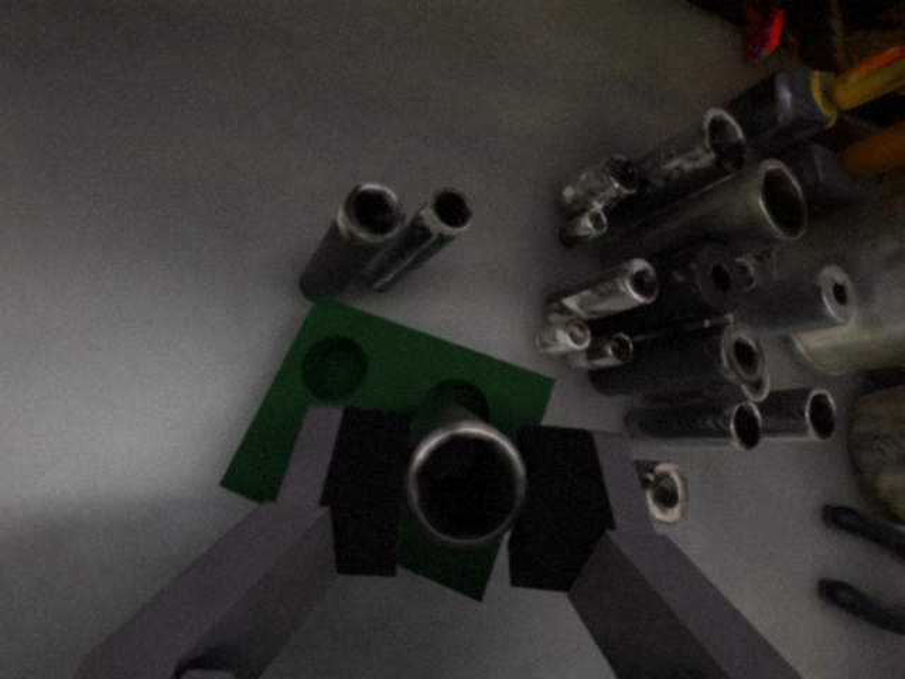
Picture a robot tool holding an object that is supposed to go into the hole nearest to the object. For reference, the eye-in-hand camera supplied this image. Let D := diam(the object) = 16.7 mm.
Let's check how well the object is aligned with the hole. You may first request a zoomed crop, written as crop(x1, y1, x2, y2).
crop(330, 240, 580, 490)
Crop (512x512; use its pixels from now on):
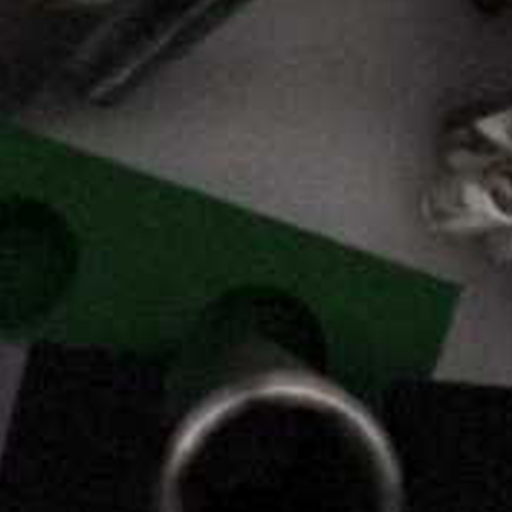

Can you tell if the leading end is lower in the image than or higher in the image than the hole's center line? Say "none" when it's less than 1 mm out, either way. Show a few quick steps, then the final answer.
Leading end at [231, 395], hole at [255, 355]
Gap along the axis ≈ 2.6 mm
Pushed straight in, it lands at [232, 398]
Its miss has a component of 43.4 px down in the image
Scale that way ≈ 7.72 px/mm
Offset = 43.4 / 7.72 = 5.6 mm
Final answer: Lower

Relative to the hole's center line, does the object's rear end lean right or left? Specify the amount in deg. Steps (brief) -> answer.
Leading end at [231, 395]
50 mm back along its center line: [265, 470]
If it were straight, that would be at [187, 300]
The difference has a component of 76.9 px right
At about 12.75 px/mm, that's 76.9 / 12.75 = 6.0 mm
Its rear end leans asin(6.0 / 50) = 7° that way, so its leading end points left
Final answer: Right, 7 degrees

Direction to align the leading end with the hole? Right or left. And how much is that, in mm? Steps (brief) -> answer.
Leading end at [231, 395], hole at [255, 355]
Gap along the axis ≈ 2.6 mm
Pushed straight in, it lands at [232, 398]
Its miss has a component of 22.7 px left
Scale that way ≈ 7.66 px/mm
Offset = 22.7 / 7.66 = 3.0 mm
Final answer: Right, 3.0 mm

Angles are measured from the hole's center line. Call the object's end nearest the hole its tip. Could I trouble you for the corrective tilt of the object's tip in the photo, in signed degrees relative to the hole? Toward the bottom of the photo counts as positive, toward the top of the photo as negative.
+15°
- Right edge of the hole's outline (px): [327, 354]
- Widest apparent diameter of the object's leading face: 135 px
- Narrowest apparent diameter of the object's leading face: 131 px
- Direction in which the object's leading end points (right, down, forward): [-0.07, 0.08, 0.99]
